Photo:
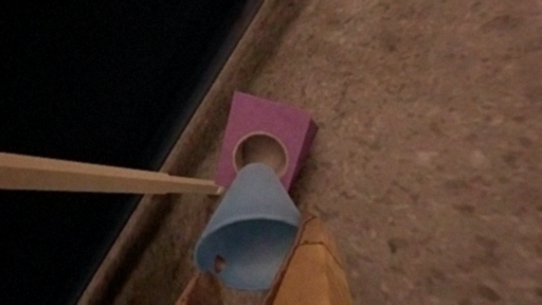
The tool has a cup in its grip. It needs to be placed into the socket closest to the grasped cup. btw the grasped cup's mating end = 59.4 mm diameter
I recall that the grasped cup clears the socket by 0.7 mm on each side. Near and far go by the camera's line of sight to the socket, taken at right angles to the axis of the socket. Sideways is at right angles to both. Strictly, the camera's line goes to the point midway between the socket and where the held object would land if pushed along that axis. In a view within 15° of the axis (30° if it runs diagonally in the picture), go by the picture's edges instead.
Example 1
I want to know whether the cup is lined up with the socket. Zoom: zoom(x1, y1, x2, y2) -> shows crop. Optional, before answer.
zoom(180, 70, 370, 260)
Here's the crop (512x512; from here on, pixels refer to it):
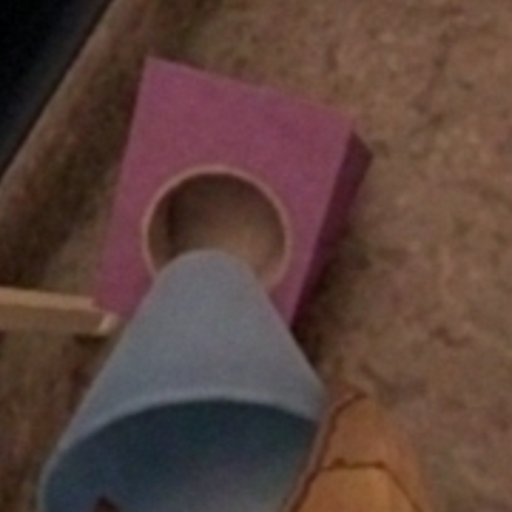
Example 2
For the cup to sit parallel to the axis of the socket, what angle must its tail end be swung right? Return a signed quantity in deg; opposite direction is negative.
-14
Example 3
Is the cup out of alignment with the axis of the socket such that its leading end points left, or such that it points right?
left
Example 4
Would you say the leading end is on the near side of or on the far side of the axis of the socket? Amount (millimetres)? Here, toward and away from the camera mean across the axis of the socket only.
16.0 mm to the far side
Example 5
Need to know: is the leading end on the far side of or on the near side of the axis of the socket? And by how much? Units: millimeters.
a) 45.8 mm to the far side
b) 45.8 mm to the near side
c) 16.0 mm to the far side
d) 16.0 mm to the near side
c
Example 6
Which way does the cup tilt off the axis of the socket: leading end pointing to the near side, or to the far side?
near side
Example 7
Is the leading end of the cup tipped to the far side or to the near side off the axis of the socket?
near side
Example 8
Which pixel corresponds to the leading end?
[206, 290]
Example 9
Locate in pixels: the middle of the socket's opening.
[215, 241]
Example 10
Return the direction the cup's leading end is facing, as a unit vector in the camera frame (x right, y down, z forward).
[-0.07, -0.48, 0.87]
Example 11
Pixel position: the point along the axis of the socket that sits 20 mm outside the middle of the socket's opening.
[209, 253]
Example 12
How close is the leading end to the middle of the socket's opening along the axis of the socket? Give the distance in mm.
Hard to tell at this size: probably 13 to 37 mm. A closer look would help.
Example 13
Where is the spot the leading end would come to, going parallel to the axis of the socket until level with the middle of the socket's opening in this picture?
[211, 277]
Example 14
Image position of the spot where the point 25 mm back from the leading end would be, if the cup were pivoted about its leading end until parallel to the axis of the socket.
[196, 313]
